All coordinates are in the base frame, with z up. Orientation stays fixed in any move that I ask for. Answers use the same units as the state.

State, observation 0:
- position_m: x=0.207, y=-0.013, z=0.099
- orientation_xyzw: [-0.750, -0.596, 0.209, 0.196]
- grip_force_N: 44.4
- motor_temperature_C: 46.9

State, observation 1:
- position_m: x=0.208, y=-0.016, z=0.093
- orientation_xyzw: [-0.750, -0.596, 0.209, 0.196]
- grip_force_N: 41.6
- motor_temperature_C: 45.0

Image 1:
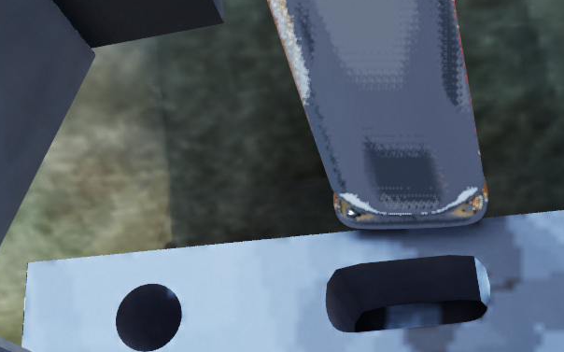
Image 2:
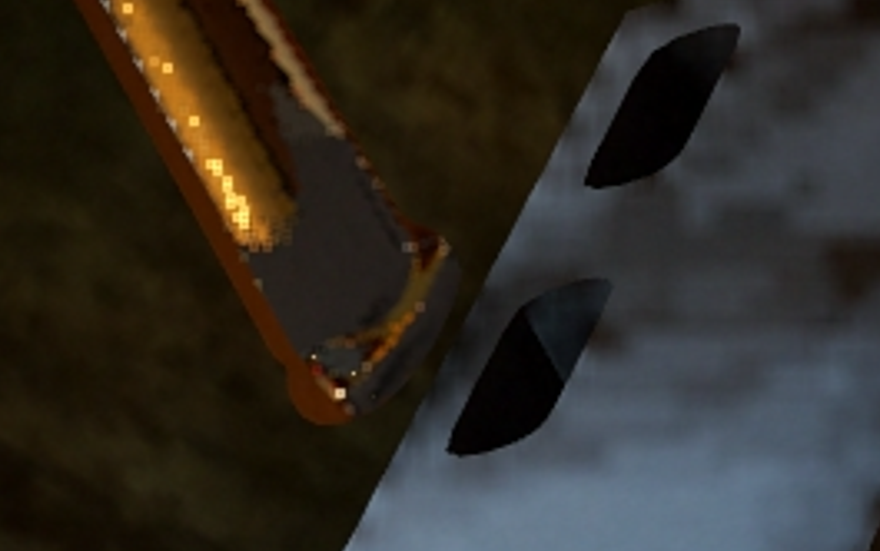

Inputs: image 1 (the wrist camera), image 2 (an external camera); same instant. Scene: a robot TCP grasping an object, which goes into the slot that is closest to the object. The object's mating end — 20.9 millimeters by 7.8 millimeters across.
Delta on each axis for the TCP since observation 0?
x=0.001, y=-0.003, z=-0.006

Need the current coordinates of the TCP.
x=0.208, y=-0.016, z=0.093
